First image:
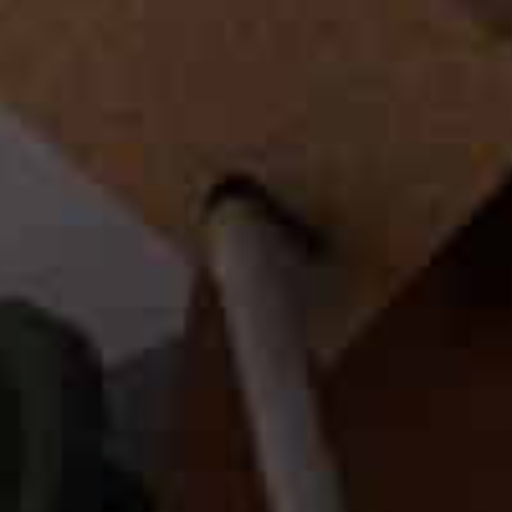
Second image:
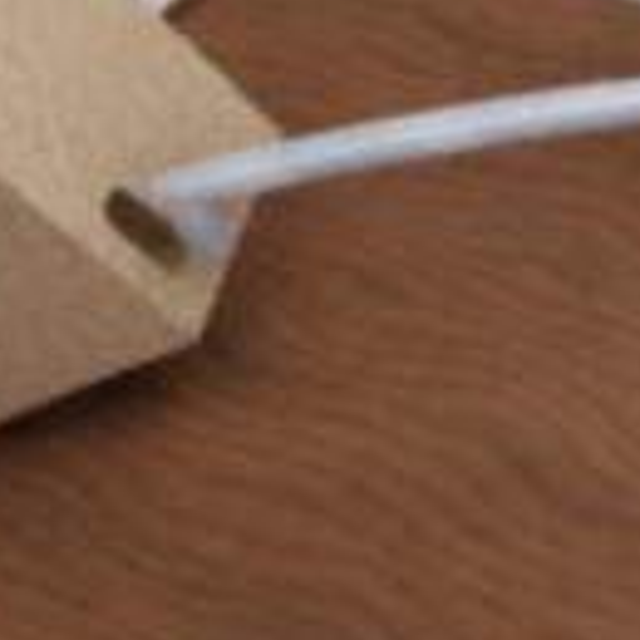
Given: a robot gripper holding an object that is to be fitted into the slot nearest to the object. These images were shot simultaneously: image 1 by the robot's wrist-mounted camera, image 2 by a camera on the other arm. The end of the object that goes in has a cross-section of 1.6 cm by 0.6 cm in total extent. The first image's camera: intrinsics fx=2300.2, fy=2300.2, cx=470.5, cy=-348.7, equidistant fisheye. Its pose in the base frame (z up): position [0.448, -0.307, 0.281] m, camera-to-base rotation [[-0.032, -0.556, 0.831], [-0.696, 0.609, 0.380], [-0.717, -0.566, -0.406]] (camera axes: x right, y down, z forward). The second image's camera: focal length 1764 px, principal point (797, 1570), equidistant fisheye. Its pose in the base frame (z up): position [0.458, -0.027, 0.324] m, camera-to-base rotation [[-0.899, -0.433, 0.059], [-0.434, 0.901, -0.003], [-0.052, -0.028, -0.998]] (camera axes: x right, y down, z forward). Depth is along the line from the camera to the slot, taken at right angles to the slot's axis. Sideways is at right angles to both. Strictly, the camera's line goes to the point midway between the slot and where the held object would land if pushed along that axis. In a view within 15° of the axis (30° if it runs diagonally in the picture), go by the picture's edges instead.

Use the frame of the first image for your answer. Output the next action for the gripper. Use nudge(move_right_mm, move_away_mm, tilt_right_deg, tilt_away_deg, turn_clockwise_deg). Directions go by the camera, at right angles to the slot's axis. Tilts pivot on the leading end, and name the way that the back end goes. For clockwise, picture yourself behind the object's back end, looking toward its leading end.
nudge(0.1, 0.0, -14, -1, -5)
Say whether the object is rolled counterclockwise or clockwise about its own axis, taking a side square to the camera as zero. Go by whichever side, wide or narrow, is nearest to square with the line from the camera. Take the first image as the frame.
counterclockwise
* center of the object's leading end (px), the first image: (266, 247)
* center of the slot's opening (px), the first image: (272, 230)
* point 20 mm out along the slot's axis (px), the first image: (252, 298)
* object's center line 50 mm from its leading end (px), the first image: (331, 486)
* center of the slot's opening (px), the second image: (147, 231)
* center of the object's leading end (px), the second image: (174, 219)
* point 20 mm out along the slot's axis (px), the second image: (256, 186)
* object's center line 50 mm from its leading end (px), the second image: (524, 147)
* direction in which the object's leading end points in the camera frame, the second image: [-0.98, -0.06, 0.17]
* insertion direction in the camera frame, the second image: [-0.91, -0.13, 0.40]
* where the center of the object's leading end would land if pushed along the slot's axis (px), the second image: (146, 231)
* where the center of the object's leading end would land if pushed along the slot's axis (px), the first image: (271, 230)
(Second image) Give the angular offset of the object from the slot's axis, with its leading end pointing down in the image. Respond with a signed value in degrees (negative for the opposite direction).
-8
